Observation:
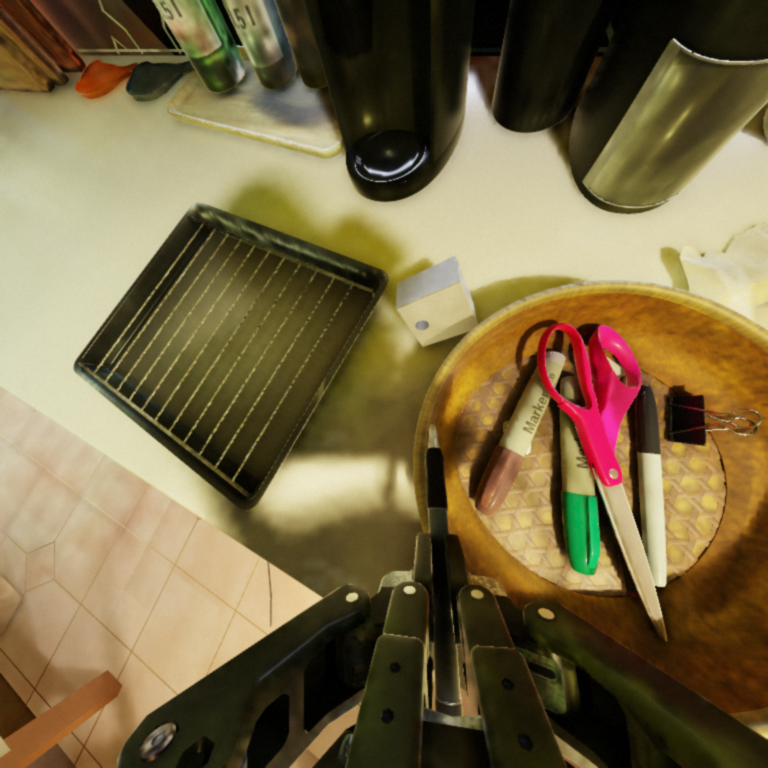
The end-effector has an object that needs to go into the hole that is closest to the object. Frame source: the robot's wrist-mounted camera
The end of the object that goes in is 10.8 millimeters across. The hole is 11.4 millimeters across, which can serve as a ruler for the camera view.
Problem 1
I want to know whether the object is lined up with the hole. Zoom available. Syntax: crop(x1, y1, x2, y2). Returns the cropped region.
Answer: crop(300, 280, 590, 570)
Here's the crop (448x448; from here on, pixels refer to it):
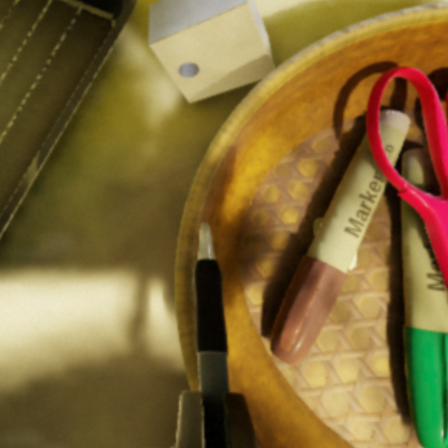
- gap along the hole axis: 93 mm
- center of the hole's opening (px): [188, 70]

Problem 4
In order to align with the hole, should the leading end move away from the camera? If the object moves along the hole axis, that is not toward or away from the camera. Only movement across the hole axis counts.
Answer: yes

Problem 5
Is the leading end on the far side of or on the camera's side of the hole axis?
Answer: camera's side
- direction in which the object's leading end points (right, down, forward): [0.04, -0.85, 0.53]

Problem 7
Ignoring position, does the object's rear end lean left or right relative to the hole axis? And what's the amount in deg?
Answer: 0°
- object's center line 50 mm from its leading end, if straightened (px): [213, 359]

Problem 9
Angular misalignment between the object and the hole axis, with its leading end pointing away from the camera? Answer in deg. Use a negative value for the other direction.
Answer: -1
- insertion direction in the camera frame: [0.04, -0.84, 0.54]

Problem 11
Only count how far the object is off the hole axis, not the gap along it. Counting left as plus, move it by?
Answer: 3 mm
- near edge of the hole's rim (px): [188, 62]
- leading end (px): [204, 223]
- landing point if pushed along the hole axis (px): [194, 62]
